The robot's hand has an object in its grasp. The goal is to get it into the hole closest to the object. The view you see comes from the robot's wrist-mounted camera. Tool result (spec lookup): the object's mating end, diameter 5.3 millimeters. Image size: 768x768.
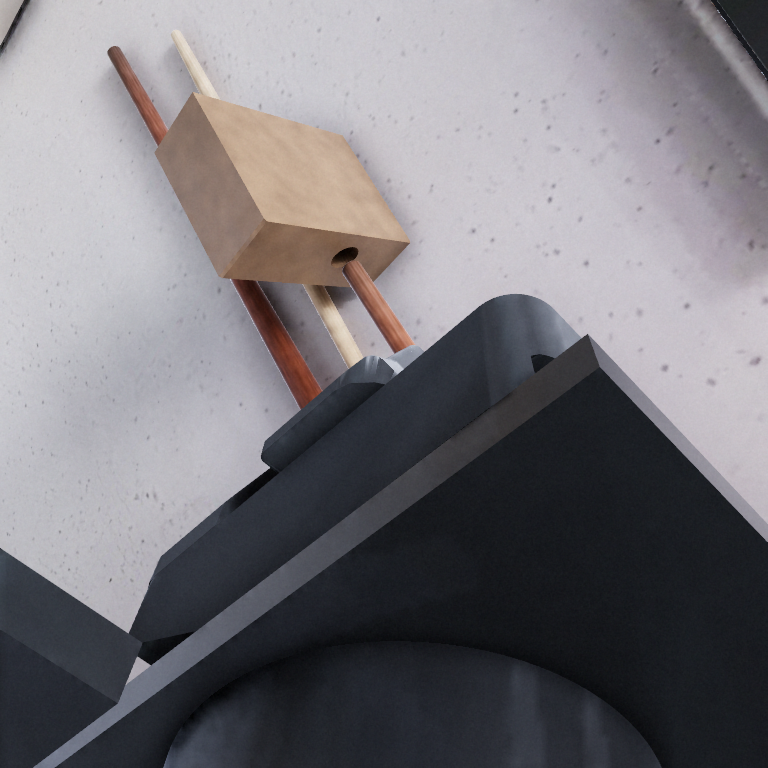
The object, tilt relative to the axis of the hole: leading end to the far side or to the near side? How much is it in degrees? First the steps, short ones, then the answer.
If it were straight, the object would be seen about 62° from end-on
It's seen about 67° from end-on
Its rear end leans 67 - 62 = 5° to the far side, so its leading end points to the near side
So: Near side, 5°
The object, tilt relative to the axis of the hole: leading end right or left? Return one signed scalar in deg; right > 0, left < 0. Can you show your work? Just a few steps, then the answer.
Leading end at (349, 265)
20 mm back along its center line: (393, 332)
If it were straight, that would be at (389, 332)
The difference has a component of 3.6 px right
At about 4.39 px/mm, that's 3.6 / 4.39 = 0.8 mm
Its rear end leans asin(0.8 / 20) = 2° that way, so its leading end points left
So: -2
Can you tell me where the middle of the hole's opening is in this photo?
(344, 257)
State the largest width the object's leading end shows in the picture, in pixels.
20 px
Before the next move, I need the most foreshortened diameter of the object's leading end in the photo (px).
8 px
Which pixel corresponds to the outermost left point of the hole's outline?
(331, 265)
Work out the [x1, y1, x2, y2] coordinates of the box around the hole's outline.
[330, 247, 358, 267]
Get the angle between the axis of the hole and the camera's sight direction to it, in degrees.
61°
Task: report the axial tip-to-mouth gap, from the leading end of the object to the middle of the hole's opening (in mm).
2.5 mm
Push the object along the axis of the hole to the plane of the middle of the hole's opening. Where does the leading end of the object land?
(344, 257)
